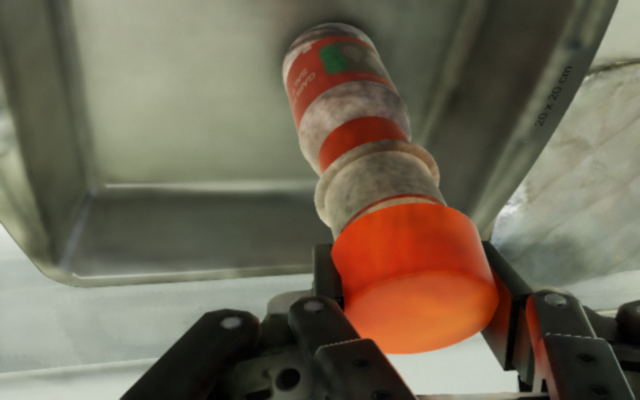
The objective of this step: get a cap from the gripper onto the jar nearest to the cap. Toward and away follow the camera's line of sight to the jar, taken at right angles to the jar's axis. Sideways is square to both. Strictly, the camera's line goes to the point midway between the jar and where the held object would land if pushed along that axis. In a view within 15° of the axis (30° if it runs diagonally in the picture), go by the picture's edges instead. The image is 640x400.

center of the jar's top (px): (395,238)
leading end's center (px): (404,250)
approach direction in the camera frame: [-0.19, -0.67, 0.72]
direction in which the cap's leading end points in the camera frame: [-0.06, -0.74, 0.67]
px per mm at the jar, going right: 3.1
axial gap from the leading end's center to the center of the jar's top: 13 mm
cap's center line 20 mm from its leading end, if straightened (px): (426,306)
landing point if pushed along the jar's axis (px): (391,220)
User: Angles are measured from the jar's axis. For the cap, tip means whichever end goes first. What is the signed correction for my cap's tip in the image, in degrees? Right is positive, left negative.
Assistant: -9°
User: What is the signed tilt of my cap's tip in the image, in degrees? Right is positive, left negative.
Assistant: 9°
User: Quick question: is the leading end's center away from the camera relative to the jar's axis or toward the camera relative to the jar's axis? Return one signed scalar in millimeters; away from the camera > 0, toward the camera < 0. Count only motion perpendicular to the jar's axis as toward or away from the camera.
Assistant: -9
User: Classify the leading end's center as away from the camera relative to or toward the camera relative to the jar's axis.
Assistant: toward
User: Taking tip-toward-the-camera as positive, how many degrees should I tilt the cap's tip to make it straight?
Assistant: -2 degrees
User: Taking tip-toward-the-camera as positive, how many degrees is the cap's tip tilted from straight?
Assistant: 2 degrees
